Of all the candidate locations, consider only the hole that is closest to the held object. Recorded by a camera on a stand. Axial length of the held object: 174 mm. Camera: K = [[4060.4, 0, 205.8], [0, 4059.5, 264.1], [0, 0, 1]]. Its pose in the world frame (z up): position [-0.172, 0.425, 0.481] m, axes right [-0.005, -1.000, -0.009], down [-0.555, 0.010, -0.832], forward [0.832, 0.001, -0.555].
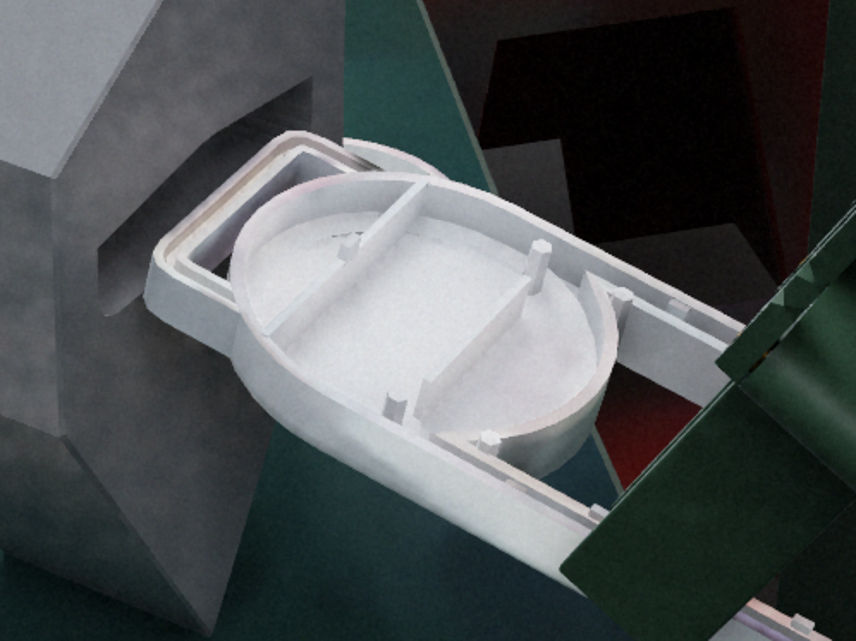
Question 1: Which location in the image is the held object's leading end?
[212, 212]
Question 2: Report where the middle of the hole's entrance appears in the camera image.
[208, 188]
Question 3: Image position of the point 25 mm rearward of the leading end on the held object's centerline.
[340, 281]
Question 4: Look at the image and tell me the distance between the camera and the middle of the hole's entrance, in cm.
67.8 cm
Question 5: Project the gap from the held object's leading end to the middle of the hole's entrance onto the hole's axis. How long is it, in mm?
5.6 mm
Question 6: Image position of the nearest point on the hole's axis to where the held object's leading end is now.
[236, 198]
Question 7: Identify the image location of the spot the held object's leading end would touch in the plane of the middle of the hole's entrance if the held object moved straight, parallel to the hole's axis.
[184, 202]
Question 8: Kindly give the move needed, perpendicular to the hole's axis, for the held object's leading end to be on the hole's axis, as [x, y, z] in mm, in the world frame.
[6.0, -4.0, -1.1]
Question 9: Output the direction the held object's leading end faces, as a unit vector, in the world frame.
[0.51, 0.83, 0.21]
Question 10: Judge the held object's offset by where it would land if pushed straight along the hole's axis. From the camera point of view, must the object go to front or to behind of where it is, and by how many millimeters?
To behind, 6.4 mm
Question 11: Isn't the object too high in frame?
No
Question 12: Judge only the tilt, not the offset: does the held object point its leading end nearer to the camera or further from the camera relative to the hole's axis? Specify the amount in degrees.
9° nearer
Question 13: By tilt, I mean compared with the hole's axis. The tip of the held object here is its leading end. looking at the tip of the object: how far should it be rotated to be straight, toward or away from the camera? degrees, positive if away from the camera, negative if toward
+9°
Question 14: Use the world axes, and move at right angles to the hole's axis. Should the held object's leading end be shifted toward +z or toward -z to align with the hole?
-z
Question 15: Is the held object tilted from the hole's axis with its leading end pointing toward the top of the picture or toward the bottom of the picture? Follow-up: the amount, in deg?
8° up
